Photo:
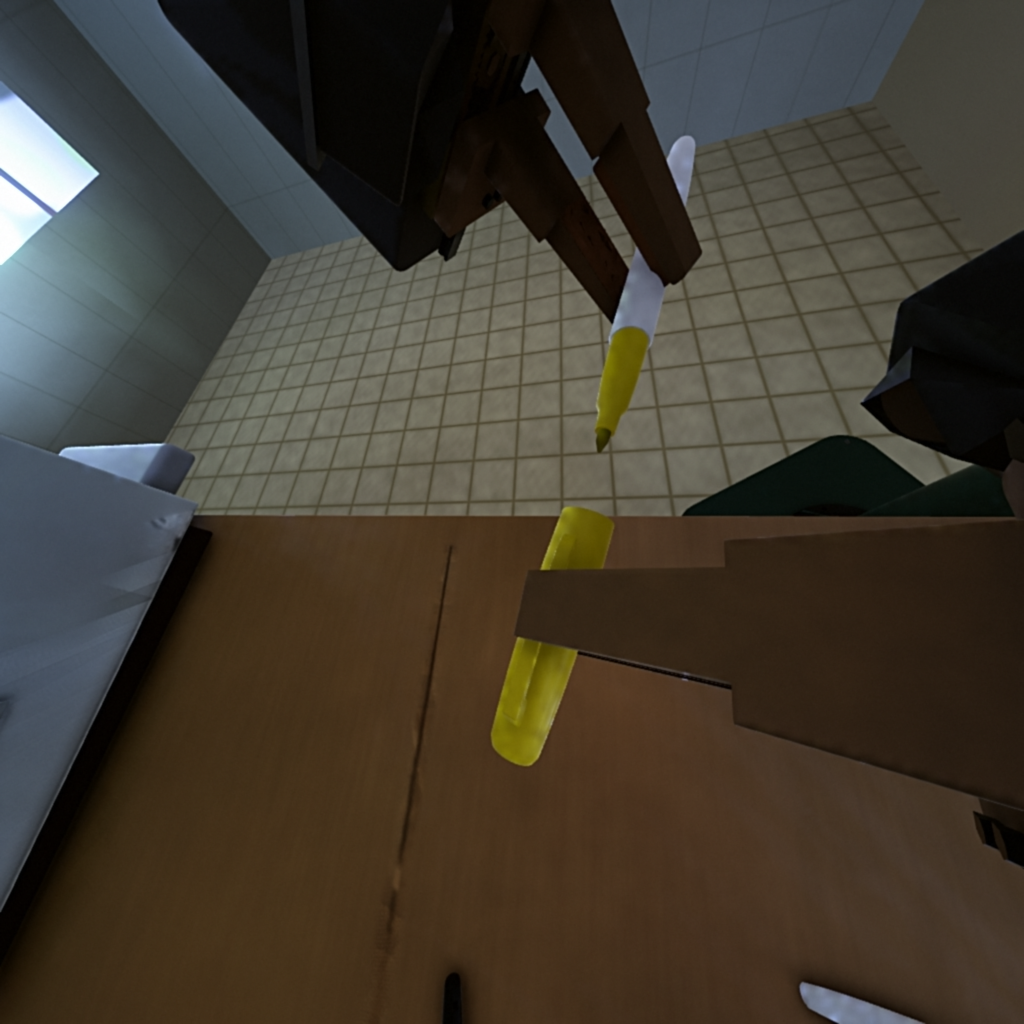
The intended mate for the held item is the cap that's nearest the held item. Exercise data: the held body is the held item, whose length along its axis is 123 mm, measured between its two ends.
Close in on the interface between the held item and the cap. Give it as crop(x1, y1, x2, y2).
crop(430, 300, 680, 550)
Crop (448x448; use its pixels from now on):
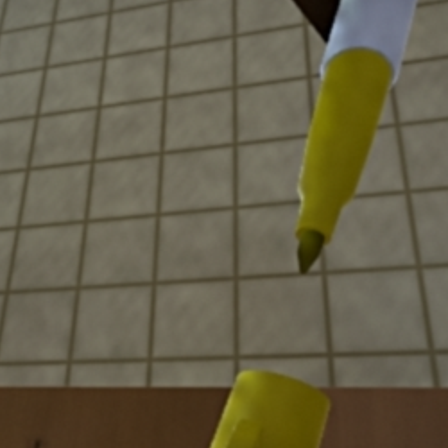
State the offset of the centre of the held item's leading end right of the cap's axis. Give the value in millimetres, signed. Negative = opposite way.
-2.4
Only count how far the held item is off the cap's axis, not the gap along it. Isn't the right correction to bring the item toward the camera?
No
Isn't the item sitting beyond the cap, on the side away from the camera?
No
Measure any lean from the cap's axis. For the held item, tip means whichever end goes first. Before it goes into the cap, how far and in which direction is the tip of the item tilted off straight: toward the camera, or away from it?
2° away from the camera
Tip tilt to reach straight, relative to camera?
2° toward the camera.
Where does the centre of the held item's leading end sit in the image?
[303, 272]
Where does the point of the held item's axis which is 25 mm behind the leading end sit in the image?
[341, 132]
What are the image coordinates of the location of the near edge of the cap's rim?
[287, 378]
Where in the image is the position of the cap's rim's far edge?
[277, 403]
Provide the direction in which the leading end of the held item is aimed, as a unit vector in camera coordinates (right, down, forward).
[-0.31, 0.92, -0.23]
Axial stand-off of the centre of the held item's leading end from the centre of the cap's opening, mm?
17.7 mm
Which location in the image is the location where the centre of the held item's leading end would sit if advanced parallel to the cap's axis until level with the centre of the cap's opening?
[266, 381]
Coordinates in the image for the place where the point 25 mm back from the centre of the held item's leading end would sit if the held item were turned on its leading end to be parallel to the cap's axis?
[347, 138]
